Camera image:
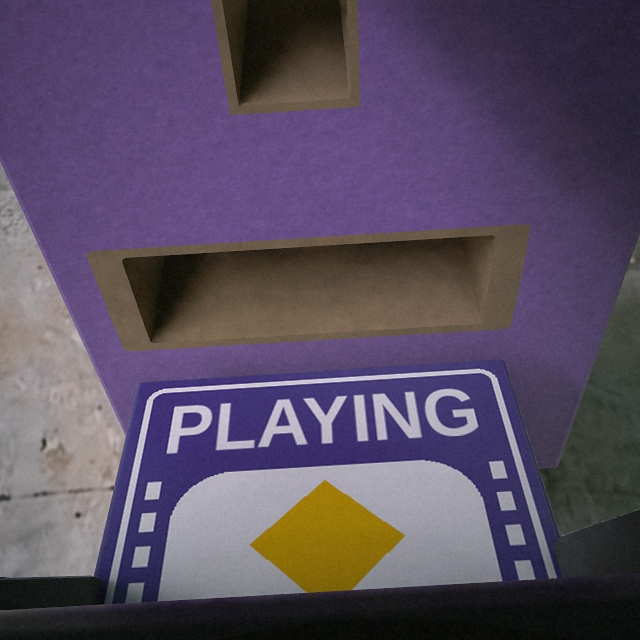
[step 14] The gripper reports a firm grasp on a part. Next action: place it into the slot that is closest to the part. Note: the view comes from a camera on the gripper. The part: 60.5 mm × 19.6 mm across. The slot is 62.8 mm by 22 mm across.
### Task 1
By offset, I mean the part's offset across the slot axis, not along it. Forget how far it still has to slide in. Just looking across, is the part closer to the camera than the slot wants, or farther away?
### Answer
farther away

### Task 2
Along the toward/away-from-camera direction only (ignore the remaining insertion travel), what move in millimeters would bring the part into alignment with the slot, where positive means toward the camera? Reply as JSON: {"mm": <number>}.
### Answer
{"mm": 11.0}

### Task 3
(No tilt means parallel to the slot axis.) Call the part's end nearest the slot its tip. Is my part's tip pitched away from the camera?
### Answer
Yes.

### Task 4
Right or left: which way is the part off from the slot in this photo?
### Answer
It's off to the right.

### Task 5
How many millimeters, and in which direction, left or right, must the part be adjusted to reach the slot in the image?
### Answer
1.3 mm, left
